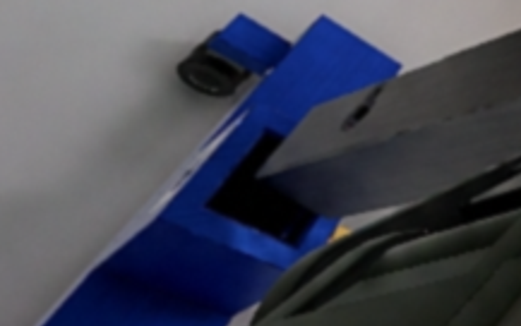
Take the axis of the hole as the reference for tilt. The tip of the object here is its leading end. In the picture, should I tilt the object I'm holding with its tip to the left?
No

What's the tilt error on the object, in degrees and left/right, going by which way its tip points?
8° left

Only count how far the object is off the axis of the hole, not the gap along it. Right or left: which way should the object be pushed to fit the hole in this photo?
It should be pushed to the left.

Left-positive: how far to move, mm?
2.6 mm

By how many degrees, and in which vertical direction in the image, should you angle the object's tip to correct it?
7° down

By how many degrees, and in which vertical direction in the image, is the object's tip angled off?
7° up

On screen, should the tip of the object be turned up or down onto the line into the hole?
down

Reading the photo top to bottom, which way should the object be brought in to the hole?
Toward the bottom
